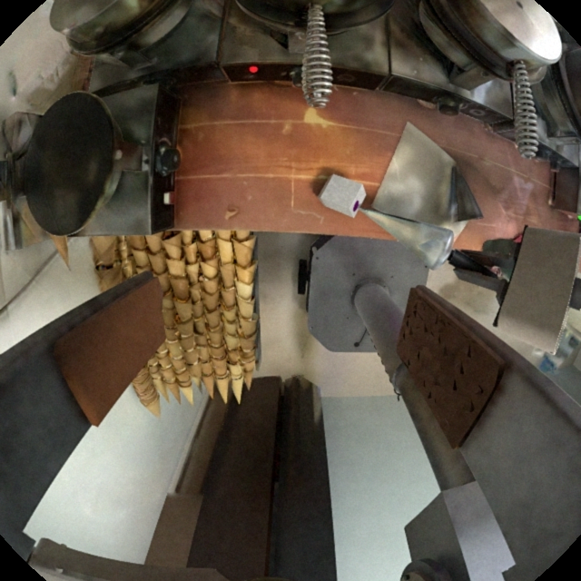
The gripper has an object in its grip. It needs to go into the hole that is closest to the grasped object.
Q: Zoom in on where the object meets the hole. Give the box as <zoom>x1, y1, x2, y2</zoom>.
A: <zoom>330, 160, 430, 260</zoom>
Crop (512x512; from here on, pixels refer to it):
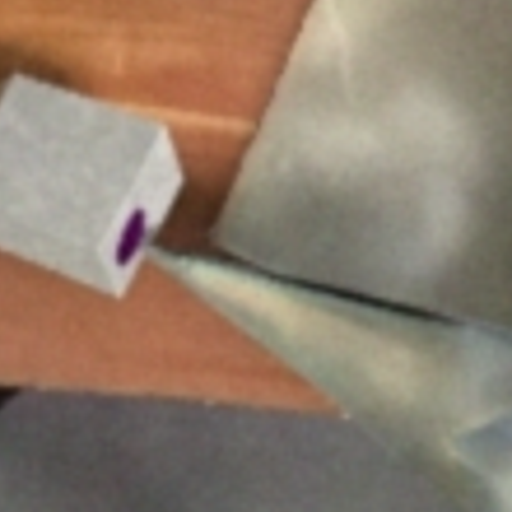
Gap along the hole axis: 4.1 mm
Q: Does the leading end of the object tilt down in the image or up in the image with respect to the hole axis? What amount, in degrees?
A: 2° up
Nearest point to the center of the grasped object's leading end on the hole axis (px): x=143, y=242
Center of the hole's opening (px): x=131, y=237
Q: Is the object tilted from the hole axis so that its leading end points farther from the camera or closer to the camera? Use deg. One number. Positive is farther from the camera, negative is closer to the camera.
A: -5
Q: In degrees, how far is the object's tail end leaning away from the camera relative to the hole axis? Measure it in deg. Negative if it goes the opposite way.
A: +5
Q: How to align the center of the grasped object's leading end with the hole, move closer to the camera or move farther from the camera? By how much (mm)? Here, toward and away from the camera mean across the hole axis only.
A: Can't tell exactly from this view: probably between 15.0 mm closer and 3.0 mm farther. I'd look again from closer, or from another side.
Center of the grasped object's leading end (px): x=143, y=247
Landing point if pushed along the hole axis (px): x=131, y=242
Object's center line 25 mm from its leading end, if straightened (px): x=217, y=278
